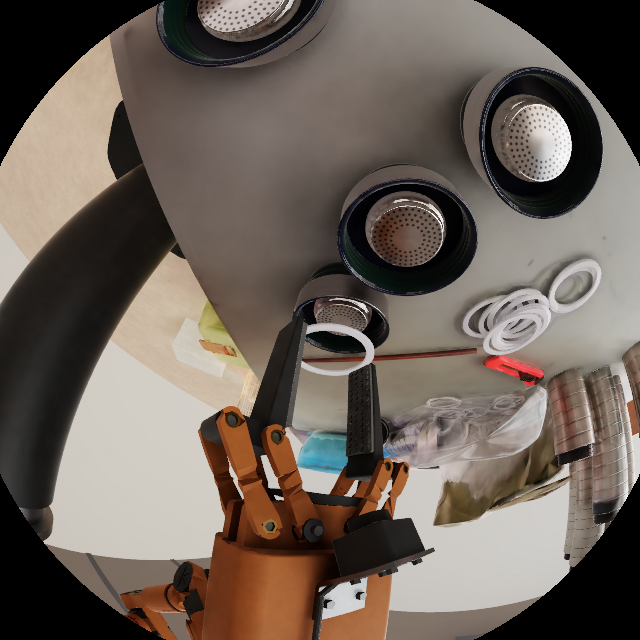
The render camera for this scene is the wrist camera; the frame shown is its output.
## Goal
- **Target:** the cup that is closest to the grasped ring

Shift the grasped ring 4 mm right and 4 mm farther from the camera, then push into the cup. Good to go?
No. That move goes the wrong way. Tilt the grasped ring's rear end 4 degrees left and 6 degrees farther from the camera, pivoting on its leading end. Move the grasped ring 4 mm right and 4 mm closer to the camera. Then push it straight in.
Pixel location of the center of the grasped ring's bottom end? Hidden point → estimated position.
(330, 351)
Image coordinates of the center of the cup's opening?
(340, 329)
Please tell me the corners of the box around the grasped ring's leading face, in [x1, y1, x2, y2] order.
[287, 322, 374, 373]
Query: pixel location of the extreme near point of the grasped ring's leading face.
(334, 323)
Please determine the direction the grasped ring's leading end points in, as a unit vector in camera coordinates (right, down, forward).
[0.10, -0.74, 0.66]
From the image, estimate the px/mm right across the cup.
1.4
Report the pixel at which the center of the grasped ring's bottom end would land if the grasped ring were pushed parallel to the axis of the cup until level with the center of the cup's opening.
(333, 332)
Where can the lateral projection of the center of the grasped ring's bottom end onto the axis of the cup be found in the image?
(336, 349)
